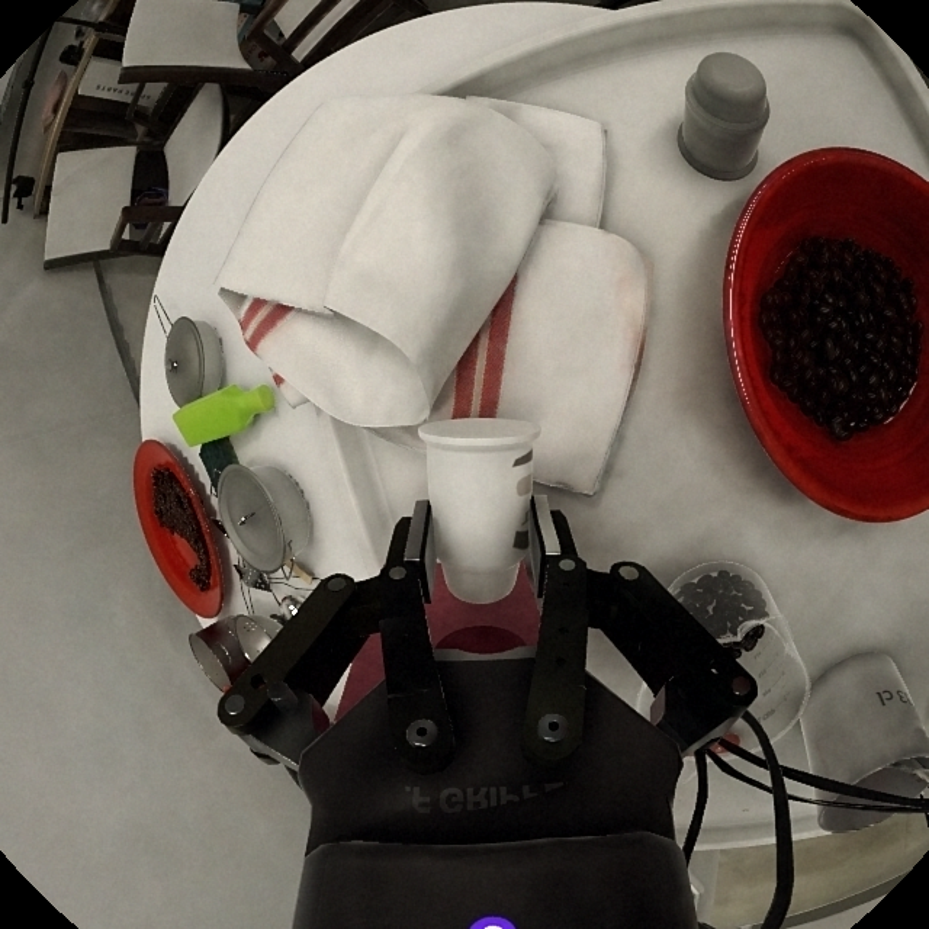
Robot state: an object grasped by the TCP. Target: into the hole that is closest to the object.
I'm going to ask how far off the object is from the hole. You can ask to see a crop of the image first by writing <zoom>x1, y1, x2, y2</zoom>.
<zoom>280, 330, 690, 740</zoom>
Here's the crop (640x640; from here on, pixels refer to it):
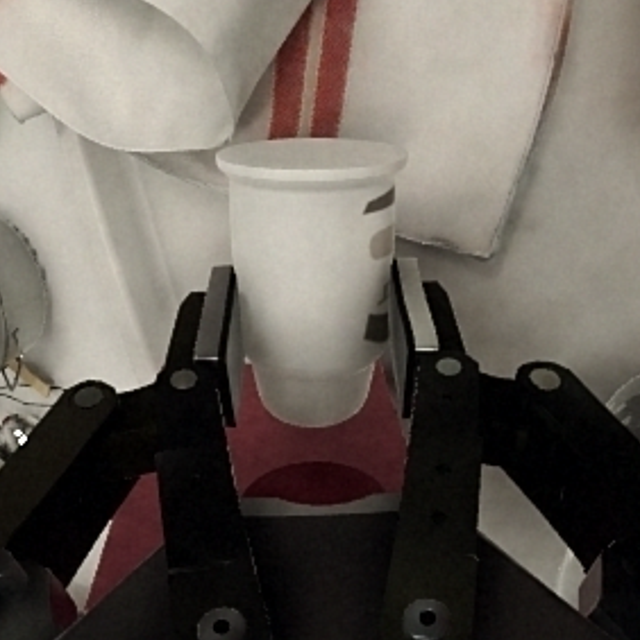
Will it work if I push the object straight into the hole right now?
Not yet. Move the object 11 mm to the near side. Then guide it straight in.
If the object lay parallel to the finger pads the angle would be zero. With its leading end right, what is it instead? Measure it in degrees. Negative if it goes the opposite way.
-2
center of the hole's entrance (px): (313, 505)
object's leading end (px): (313, 407)
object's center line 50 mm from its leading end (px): (312, 234)
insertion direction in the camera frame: [0.04, 0.97, 0.25]
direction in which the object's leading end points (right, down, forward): [0.02, 0.97, 0.25]
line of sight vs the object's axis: 58°
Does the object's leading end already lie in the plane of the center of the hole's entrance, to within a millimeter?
no
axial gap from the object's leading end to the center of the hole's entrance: 27 mm
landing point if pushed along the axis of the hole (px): (316, 482)
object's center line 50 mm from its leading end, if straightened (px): (307, 234)
